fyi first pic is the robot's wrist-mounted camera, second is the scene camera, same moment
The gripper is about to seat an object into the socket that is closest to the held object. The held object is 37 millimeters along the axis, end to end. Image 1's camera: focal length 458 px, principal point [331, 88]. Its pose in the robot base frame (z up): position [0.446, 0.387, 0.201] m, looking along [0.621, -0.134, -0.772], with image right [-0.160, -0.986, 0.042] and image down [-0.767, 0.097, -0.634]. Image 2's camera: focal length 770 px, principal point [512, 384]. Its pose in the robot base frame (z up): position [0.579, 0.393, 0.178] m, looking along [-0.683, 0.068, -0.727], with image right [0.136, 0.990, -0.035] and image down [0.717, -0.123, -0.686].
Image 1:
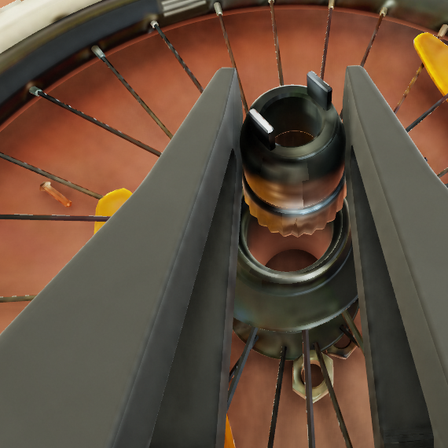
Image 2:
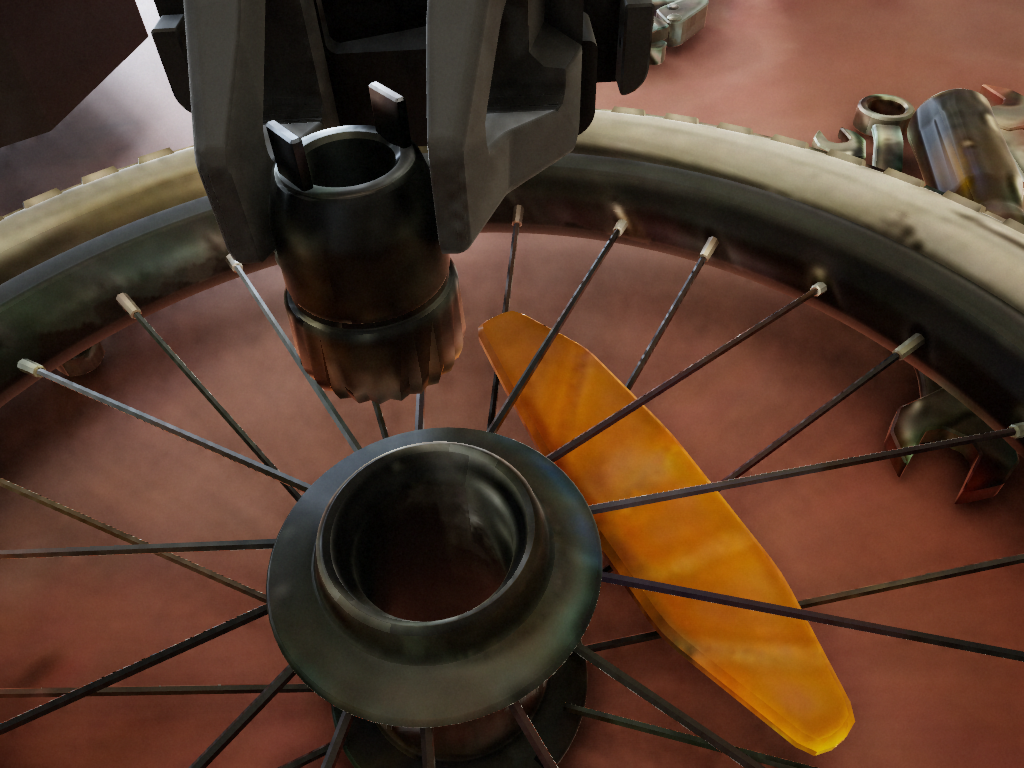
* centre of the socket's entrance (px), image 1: [288, 217]
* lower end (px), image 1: [296, 193]
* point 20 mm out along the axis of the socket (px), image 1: [286, 187]
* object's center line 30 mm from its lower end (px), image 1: [292, 121]
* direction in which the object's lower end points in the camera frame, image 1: [-0.03, 0.63, 0.78]
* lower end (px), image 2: [385, 350]
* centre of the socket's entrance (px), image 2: [429, 526]
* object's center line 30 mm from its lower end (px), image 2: [348, 166]
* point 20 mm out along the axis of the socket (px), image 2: [414, 453]
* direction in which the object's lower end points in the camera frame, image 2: [0.03, 0.69, 0.72]
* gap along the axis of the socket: 3.35 cm
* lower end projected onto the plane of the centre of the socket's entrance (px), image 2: [414, 486]
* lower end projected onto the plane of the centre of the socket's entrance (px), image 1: [298, 244]
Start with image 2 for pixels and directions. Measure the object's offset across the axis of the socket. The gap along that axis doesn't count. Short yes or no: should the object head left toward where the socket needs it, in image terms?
No
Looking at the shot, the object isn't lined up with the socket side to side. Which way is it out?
Left
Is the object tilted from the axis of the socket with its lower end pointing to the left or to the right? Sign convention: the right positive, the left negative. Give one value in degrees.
-1
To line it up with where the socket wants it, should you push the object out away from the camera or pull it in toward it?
Pull in
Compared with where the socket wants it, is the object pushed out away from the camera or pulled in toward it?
Pushed out
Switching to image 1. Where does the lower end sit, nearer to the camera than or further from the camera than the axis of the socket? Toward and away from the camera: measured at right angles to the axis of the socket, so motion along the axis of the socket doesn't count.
nearer
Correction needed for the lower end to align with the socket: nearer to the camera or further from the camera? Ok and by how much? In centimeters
further, 0.86 cm
